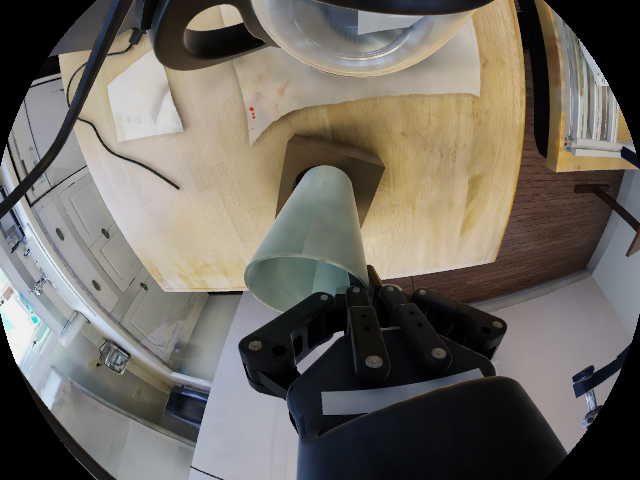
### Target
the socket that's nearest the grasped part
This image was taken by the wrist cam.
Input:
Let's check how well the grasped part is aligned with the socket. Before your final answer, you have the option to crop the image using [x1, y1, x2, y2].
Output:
[220, 100, 440, 320]
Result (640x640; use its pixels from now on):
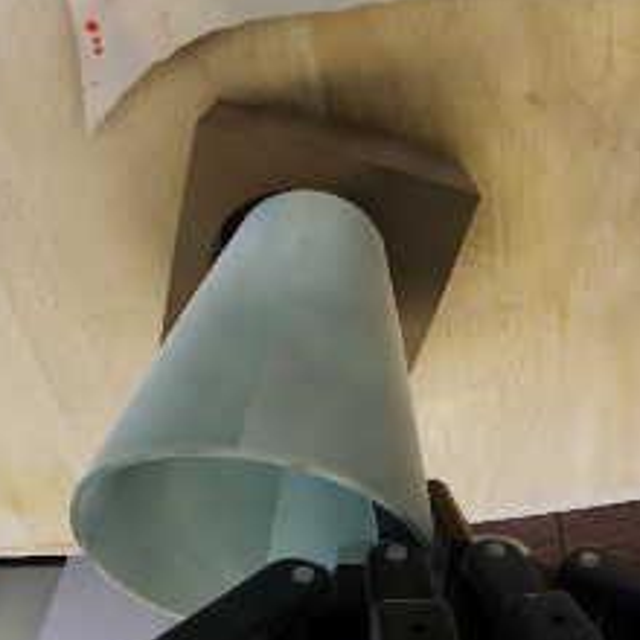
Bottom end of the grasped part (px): (309, 254)
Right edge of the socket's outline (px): (379, 282)
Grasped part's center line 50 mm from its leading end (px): (291, 345)
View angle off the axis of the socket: 26°
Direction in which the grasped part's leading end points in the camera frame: [0.13, -0.73, 0.67]
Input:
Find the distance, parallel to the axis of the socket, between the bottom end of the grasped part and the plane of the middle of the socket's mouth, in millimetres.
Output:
Can't tell exactly from this far: roughly 0 to 15 mm. A closer look would help.
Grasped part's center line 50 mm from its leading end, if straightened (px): (303, 322)
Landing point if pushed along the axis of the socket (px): (311, 241)
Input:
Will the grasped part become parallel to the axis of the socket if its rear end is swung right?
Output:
Yes
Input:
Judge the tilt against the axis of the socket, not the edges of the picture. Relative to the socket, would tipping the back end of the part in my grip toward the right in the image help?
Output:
Yes
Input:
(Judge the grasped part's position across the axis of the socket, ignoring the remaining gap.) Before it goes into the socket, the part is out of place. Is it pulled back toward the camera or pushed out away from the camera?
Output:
Pulled back
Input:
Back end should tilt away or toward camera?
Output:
toward
